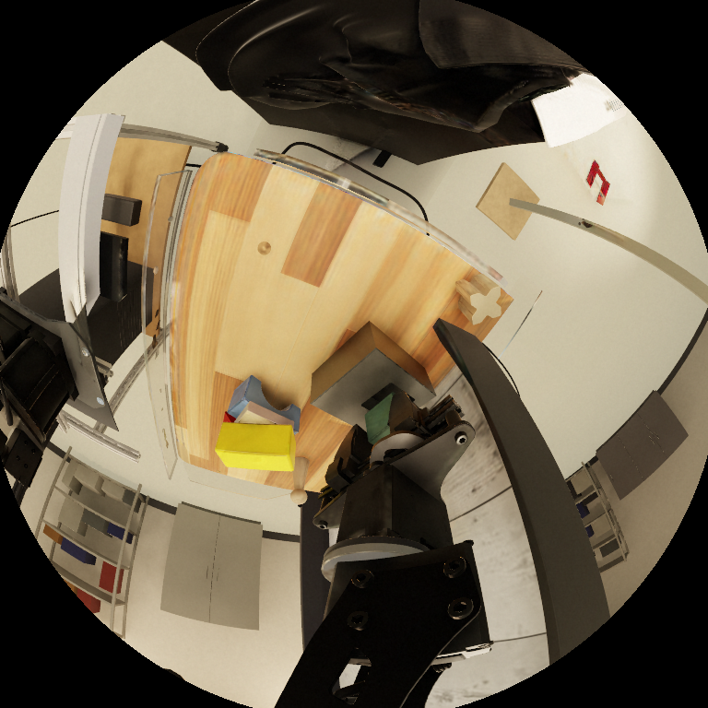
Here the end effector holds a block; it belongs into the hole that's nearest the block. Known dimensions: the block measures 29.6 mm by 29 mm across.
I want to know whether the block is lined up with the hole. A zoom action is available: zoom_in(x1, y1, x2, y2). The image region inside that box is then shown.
zoom_in(350, 340, 450, 440)
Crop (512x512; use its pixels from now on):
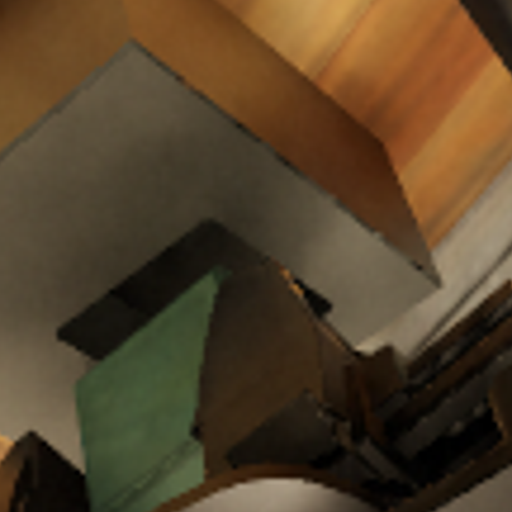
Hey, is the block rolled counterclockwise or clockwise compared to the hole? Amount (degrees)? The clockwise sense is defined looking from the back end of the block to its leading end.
Clockwise, 1.3°
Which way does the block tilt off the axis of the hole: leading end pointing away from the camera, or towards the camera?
Away
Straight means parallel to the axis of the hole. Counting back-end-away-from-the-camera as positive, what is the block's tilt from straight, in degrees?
-11.7 degrees
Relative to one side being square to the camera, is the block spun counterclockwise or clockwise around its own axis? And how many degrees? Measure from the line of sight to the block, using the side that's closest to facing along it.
Counterclockwise, 29.0°
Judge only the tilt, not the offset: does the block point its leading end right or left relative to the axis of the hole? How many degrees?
Left, 1.8°
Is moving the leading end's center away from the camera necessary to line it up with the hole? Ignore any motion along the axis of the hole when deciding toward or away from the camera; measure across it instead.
No
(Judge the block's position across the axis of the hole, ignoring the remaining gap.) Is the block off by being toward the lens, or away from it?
Away from the lens, 4.8 mm.
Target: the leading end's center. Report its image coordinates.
(206, 373)
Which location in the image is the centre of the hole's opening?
(196, 321)
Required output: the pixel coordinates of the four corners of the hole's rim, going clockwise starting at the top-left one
(50, 334), (209, 215), (337, 306), (185, 411)
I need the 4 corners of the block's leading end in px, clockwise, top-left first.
(68, 382), (217, 258), (340, 361), (196, 474)
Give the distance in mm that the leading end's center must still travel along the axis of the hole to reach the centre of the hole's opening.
6.3 mm
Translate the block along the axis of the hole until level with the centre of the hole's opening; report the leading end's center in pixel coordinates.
(199, 341)
